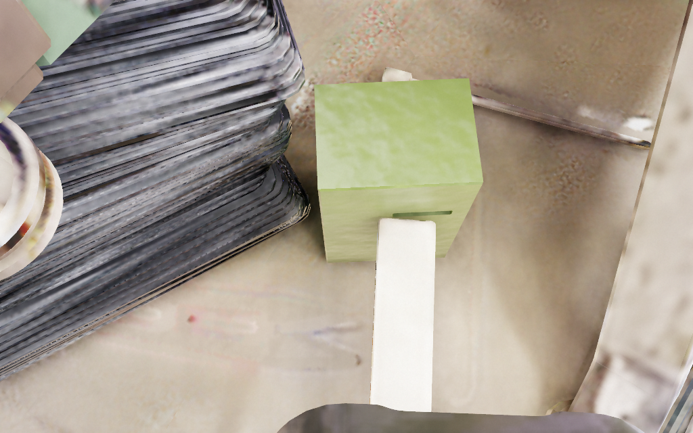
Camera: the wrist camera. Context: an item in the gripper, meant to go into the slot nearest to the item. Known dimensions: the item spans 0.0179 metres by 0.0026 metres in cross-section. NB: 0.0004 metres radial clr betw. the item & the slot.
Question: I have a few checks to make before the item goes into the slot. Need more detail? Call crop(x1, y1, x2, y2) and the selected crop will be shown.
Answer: crop(280, 90, 570, 380)
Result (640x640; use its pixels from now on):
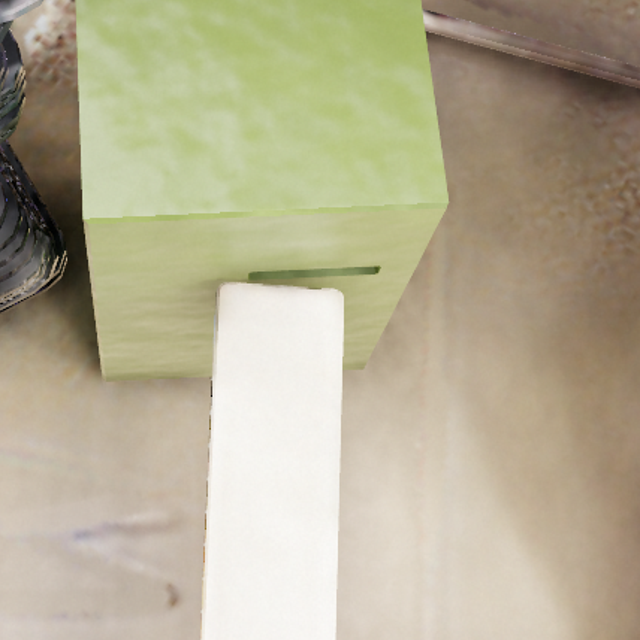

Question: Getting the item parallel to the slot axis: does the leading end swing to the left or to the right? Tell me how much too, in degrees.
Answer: left, 7°

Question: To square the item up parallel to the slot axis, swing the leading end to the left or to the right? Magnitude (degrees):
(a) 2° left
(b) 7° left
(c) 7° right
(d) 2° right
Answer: b

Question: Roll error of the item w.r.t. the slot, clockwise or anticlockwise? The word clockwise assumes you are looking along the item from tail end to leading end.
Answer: clockwise

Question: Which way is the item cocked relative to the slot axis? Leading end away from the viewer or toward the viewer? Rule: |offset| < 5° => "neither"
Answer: toward

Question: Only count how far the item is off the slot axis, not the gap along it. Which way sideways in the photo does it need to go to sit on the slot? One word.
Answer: right

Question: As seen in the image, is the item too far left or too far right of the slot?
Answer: Too far left

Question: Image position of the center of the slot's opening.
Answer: x=314, y=273

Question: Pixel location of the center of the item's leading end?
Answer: x=279, y=286

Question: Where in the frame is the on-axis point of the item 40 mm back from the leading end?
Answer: x=270, y=576

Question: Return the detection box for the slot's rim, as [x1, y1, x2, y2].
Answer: [247, 265, 381, 280]

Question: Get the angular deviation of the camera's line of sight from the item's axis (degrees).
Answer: 79°

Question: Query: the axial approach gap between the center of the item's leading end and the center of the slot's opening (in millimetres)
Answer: 1.7 mm

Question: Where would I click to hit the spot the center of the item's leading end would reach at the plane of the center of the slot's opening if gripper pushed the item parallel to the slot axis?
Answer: x=278, y=275
